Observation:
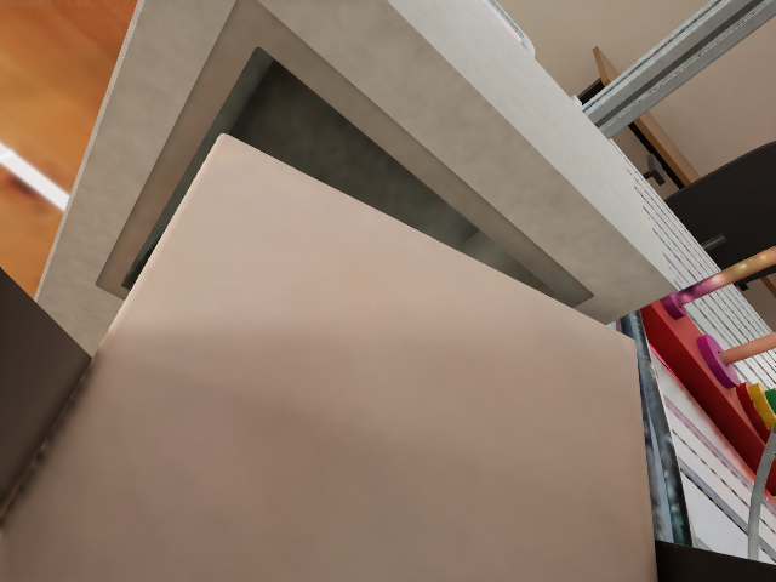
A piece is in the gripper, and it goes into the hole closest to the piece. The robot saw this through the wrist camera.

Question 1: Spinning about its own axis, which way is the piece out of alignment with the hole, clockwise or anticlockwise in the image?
It's out anticlockwise.
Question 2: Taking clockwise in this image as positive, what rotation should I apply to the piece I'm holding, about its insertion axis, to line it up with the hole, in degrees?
+10°
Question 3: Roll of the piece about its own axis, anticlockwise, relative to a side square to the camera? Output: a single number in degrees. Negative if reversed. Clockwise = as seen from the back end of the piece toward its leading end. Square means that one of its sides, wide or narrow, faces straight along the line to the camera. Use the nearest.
-19
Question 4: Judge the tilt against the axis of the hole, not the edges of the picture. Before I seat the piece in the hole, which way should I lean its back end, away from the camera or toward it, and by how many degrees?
Toward the camera, by 13 degrees.
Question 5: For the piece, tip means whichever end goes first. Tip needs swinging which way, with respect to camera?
Away from the camera.
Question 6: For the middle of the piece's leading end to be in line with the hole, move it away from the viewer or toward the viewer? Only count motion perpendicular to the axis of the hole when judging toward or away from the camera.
away
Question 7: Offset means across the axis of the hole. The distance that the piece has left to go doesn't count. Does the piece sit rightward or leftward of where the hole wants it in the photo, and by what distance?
Rightward, 8.9 mm
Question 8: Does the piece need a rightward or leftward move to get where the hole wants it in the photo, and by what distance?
Leftward, 8.9 mm
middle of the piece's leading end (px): [360, 331]
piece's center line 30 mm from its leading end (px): [311, 523]
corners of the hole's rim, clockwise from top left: [257, 44], [558, 295], [351, 410], [120, 285]
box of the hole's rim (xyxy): [120, 44, 558, 410]
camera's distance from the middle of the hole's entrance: 9.0 cm
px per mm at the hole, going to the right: 5.3
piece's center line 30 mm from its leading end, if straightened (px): [317, 513]
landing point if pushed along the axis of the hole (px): [370, 288]
